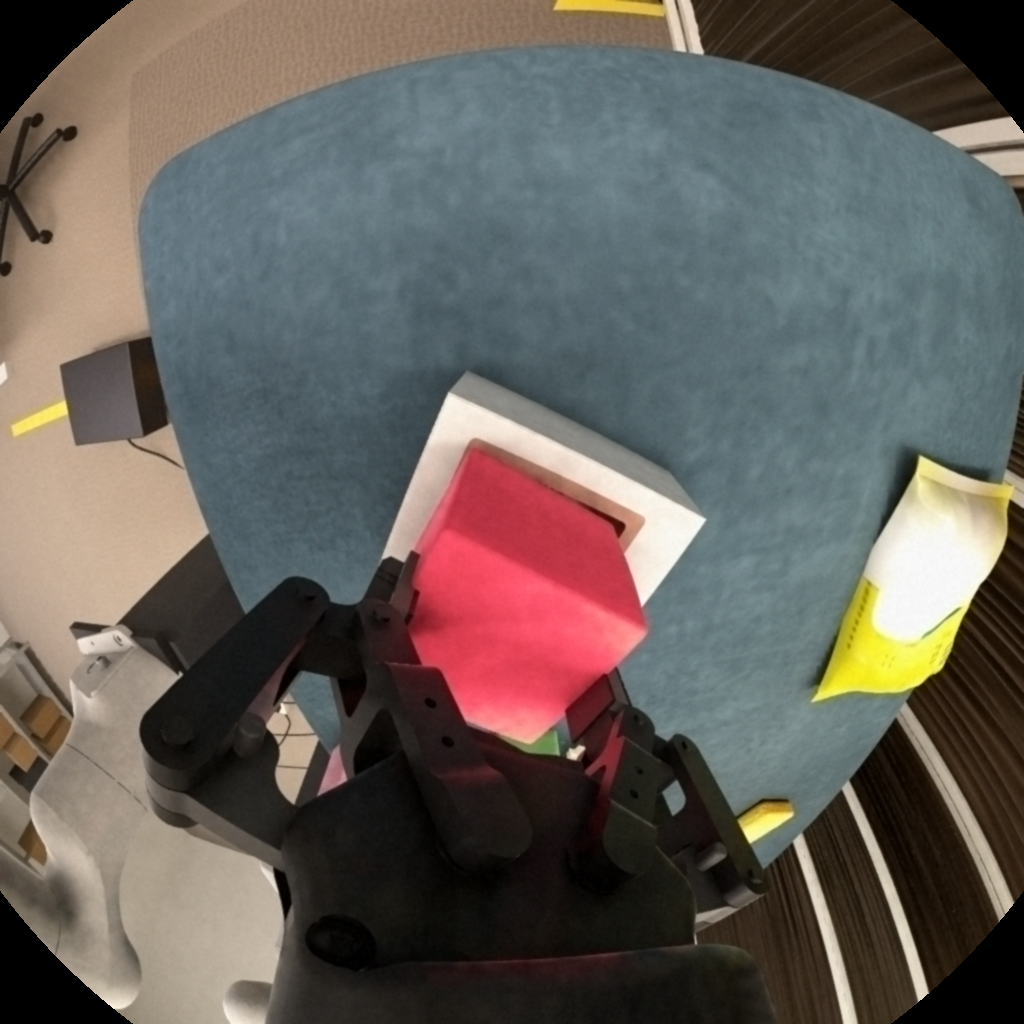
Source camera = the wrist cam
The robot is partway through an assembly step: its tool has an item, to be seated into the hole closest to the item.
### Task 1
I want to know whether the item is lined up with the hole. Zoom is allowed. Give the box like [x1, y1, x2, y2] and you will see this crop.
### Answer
[250, 410, 700, 860]
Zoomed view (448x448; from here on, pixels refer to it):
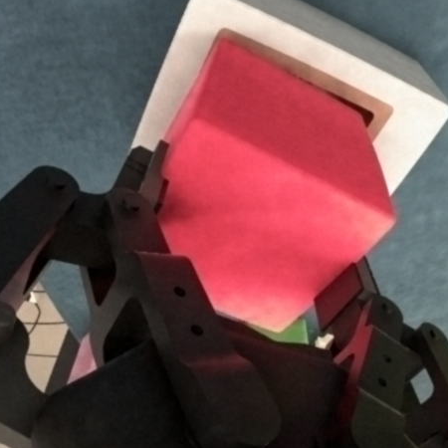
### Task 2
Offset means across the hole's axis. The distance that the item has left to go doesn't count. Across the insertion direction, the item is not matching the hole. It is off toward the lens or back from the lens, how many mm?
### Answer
Toward the lens, 5.6 mm.
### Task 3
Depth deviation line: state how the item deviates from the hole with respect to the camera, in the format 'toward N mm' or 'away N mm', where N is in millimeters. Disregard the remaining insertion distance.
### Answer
toward 5.6 mm
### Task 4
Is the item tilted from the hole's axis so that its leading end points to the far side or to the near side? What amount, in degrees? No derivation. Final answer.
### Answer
1° to the near side
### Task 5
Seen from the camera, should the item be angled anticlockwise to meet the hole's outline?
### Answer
Yes
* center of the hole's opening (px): (269, 145)
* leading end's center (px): (253, 136)
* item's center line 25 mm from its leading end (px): (251, 169)
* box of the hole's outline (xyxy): [170, 45, 376, 223]
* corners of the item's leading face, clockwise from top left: (222, 34), (362, 113), (279, 216), (153, 156)
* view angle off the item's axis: 32°
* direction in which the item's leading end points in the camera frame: [0.03, -0.45, 0.89]
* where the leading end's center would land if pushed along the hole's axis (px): (254, 133)
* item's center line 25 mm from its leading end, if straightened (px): (251, 168)
